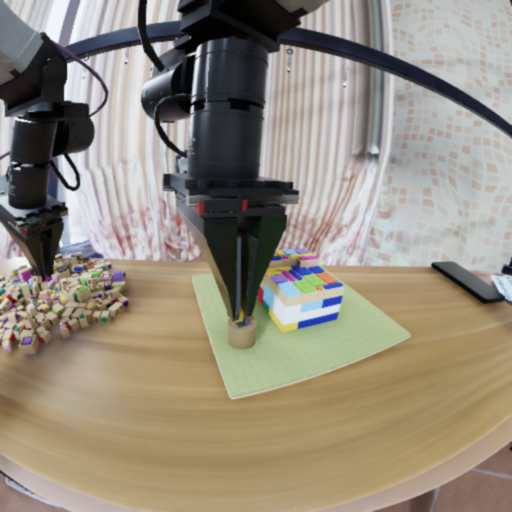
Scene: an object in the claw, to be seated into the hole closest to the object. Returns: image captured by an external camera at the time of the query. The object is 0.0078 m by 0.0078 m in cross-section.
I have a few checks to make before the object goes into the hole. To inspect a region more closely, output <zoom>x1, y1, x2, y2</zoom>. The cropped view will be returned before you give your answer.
<zoom>180, 270, 280, 370</zoom>
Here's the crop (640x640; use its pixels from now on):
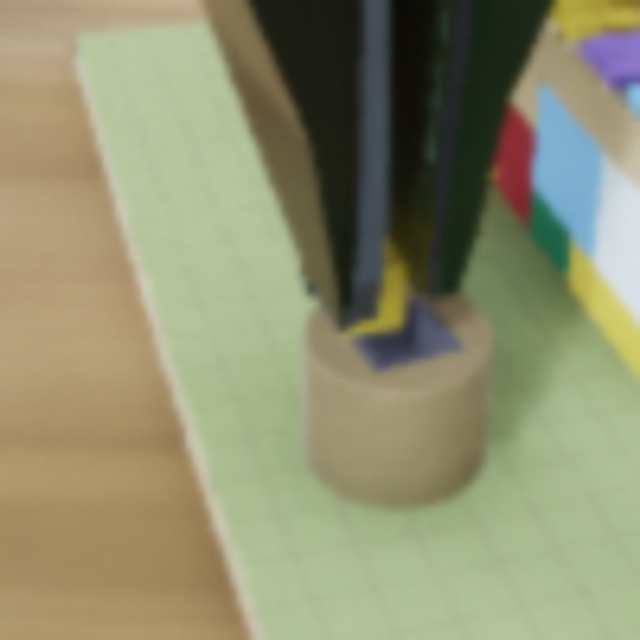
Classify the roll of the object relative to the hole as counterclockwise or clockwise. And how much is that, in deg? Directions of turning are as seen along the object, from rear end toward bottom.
Can't tell exactly from this view: probably between 28° clockwise and 14° counterclockwise. A closer look or another angle would help.
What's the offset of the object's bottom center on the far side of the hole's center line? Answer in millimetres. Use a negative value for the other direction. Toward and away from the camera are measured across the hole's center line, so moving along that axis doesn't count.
-5
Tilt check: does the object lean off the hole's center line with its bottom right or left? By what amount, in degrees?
Can't tell exactly from this view: somewhere between 16° left and 16° right. A closer look or another angle would help.
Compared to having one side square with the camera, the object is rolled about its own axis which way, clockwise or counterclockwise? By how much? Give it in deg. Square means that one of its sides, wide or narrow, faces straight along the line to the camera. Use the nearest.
Unclear from this view: somewhere between 13° clockwise and 29° counterclockwise. I'd look again from closer, or from another side.
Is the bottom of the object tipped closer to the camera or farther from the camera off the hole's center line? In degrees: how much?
Can't tell exactly from this view: probably between 7° closer and 25° farther. I'd look again from closer, or from another side.
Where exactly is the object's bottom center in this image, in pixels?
[364, 314]
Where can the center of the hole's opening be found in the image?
[399, 332]
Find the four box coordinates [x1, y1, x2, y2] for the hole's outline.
[347, 302, 452, 364]
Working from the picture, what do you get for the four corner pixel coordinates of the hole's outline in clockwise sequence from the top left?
[347, 320], [417, 302], [452, 345], [380, 364]
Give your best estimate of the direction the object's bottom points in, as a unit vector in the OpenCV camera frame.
[-0.06, 0.93, 0.35]
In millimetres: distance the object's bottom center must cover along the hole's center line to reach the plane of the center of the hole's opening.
6 mm
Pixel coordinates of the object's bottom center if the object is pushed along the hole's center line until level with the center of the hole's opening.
[363, 352]
